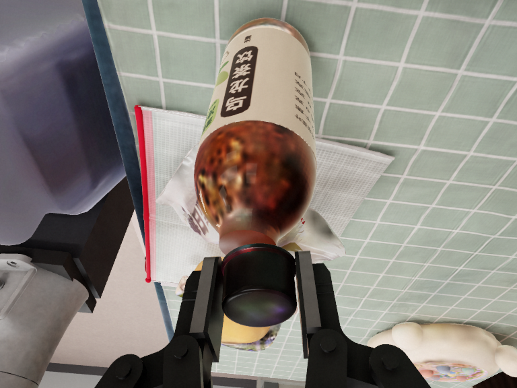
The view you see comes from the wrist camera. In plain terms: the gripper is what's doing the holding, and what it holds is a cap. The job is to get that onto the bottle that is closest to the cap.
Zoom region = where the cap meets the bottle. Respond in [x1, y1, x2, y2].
[160, 180, 330, 350]
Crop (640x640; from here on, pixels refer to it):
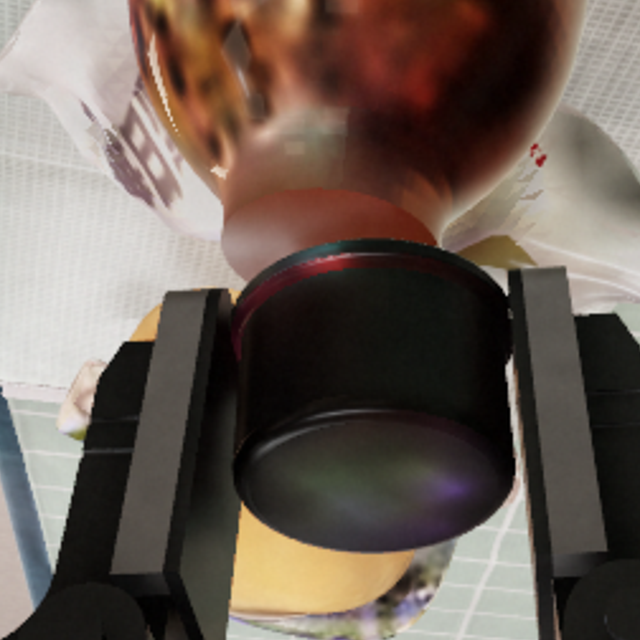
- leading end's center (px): (372, 328)
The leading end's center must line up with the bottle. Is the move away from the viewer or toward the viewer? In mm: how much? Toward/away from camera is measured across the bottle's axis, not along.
3.7 mm toward
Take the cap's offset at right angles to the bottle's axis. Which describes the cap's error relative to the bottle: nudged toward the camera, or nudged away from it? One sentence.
It's nudged away from the camera.
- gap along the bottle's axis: 7.6 mm
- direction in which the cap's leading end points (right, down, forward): [-0.01, -0.67, 0.74]
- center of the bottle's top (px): (329, 252)
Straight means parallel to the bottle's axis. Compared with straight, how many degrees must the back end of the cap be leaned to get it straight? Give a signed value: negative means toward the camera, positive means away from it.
+7°
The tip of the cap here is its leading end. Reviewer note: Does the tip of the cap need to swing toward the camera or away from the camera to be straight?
The tip needs to swing 7° toward the camera.
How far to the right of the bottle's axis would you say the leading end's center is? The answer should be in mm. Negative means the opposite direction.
5.8
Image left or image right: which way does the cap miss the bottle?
Image right
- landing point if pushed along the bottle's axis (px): (376, 273)
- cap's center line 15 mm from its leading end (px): (373, 440)
